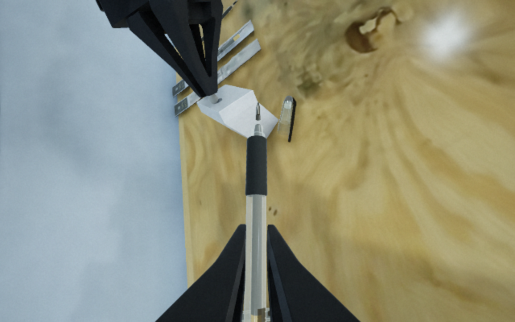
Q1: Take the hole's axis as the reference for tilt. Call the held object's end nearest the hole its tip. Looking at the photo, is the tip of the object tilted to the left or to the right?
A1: To the right.
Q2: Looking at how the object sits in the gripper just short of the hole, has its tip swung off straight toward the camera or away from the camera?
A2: Its tip has swung 12° away from the camera.
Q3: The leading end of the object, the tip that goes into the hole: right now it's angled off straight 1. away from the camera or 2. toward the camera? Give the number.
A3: 1
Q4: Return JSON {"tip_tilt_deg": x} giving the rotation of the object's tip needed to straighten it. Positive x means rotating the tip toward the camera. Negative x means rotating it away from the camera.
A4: {"tip_tilt_deg": 12}
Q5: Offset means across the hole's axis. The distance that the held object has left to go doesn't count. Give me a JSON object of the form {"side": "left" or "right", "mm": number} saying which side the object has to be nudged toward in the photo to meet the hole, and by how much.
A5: {"side": "right", "mm": 2.1}
